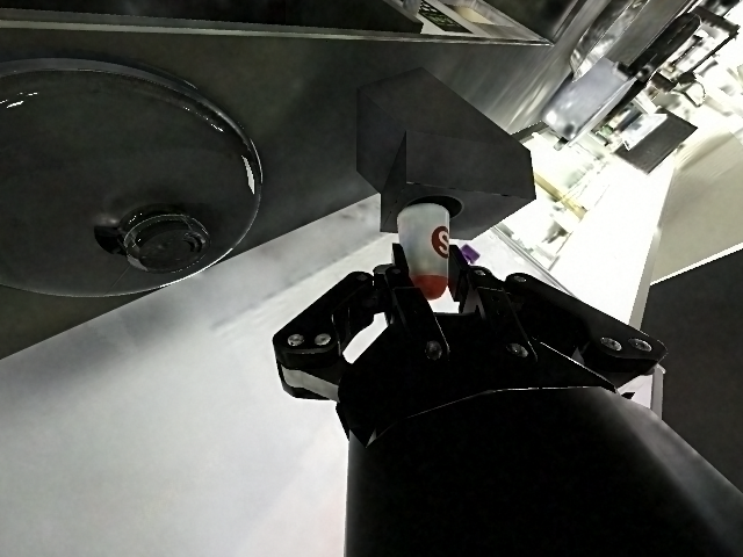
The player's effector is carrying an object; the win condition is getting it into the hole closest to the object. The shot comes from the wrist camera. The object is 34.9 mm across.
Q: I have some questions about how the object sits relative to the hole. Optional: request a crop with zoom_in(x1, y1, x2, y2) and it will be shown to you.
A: zoom_in(360, 170, 500, 310)
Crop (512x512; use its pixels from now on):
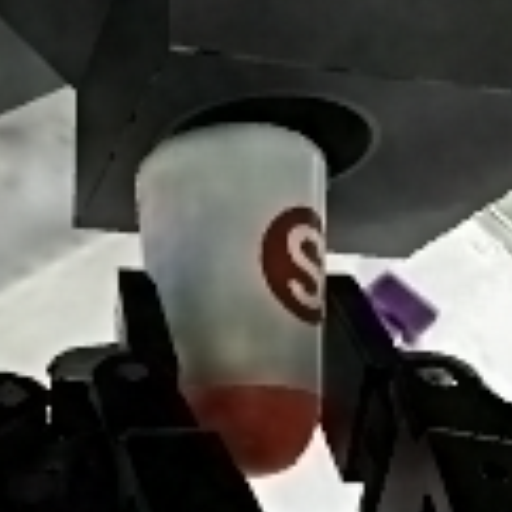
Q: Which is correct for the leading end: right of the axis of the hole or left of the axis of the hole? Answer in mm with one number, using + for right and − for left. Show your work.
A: Leading end at (228, 161), hole at (262, 150)
Gap along the axis ≈ 3.1 mm
Pushed straight in, it lands at (228, 146)
Its miss has a component of 34.4 px left
Scale that way ≈ 5.41 px/mm
Offset = 34.4 / 5.41 = 6.4 mm
=> -6.4
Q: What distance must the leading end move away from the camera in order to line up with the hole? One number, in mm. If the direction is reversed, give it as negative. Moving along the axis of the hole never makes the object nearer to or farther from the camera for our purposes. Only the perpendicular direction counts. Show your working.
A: Leading end at (228, 161), hole at (262, 150)
Gap along the axis ≈ 3.1 mm
Pushed straight in, it lands at (228, 146)
Its miss has a component of 7.0 px towards the camera
Scale that way ≈ 2.52 px/mm
Offset = 7.0 / 2.52 = 2.8 mm
=> 2.8
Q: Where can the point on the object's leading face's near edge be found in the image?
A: (226, 118)
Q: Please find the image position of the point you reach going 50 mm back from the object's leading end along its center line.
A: (236, 422)
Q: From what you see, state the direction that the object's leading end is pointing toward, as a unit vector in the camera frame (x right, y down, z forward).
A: [0.01, -0.98, 0.20]
